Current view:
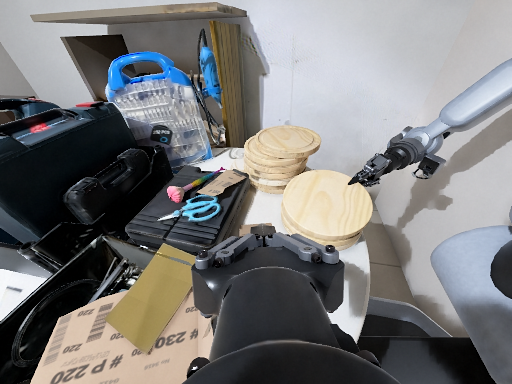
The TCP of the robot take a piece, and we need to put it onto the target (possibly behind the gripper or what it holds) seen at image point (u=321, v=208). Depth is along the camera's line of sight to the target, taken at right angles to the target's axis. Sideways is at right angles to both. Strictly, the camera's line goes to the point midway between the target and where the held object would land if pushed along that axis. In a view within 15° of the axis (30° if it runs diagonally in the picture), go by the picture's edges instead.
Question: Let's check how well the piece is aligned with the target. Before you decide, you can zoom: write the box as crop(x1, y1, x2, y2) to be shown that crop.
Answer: crop(220, 140, 390, 310)
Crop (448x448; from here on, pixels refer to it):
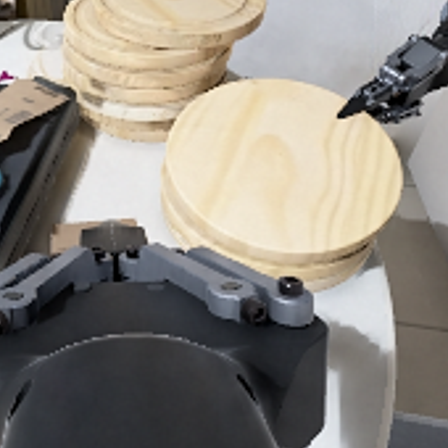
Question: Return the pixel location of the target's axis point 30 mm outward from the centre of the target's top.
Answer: [272, 157]
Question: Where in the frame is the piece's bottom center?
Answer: [275, 165]
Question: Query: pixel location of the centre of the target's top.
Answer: [266, 180]
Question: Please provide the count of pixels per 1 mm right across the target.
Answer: 1.1
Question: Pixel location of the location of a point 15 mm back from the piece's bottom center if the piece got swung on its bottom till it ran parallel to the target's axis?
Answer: [278, 153]
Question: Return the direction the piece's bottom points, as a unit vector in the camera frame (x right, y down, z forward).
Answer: [0.10, 0.66, 0.74]
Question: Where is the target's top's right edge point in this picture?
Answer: [382, 211]
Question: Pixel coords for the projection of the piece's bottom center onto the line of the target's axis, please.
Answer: [270, 165]
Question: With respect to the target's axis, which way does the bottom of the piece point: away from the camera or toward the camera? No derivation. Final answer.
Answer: Away
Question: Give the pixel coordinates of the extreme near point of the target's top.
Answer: [244, 260]
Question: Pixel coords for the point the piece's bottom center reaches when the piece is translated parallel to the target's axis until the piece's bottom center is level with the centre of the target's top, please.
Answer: [271, 179]
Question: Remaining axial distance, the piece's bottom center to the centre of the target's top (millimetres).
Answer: Hard to tell from this far: probably 5 to 58 mm. A closer look would settle it.
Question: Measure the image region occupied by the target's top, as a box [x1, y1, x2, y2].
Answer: [160, 116, 382, 267]
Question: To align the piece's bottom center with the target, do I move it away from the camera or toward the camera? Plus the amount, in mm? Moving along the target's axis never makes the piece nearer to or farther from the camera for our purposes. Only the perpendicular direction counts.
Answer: Hard to tell from this view: somewhere between 13.0 mm toward and 3.0 mm away. A closer look or another angle would help.
